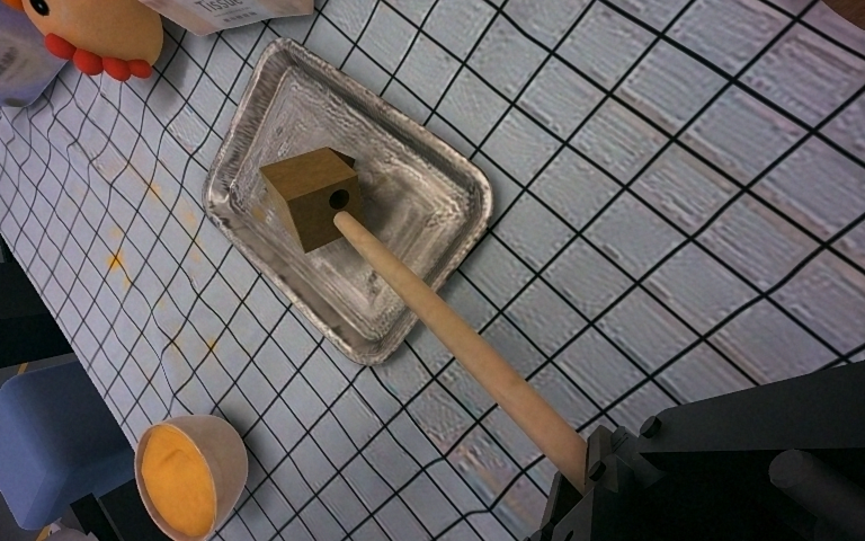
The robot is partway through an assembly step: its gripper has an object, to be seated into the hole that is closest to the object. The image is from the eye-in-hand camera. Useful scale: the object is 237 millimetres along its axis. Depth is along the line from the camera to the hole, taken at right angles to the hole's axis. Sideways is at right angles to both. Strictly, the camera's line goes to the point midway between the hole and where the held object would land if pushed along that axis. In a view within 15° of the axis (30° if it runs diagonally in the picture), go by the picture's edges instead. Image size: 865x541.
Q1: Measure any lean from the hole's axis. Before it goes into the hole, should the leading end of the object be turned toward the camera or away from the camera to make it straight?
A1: toward
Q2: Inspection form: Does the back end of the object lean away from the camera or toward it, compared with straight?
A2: The back end leans 7° toward the camera.
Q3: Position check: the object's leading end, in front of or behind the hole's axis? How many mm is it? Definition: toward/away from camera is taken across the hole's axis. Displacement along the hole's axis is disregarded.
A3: Behind, 0.2 mm
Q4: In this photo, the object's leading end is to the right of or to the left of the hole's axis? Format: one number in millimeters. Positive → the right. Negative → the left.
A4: -8.0
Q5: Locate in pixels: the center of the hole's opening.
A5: (339, 199)
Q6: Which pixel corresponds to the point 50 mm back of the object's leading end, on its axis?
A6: (379, 258)
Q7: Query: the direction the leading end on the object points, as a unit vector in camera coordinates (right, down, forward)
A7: [-0.60, -0.55, 0.58]
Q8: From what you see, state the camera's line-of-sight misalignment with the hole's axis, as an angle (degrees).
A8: 42°
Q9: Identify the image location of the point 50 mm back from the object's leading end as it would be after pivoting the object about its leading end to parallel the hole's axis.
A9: (383, 263)
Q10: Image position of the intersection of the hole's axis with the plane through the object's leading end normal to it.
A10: (350, 210)
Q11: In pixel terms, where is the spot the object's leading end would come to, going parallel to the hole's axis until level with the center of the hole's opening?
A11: (331, 207)
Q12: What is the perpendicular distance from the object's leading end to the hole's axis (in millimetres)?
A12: 8.0 mm
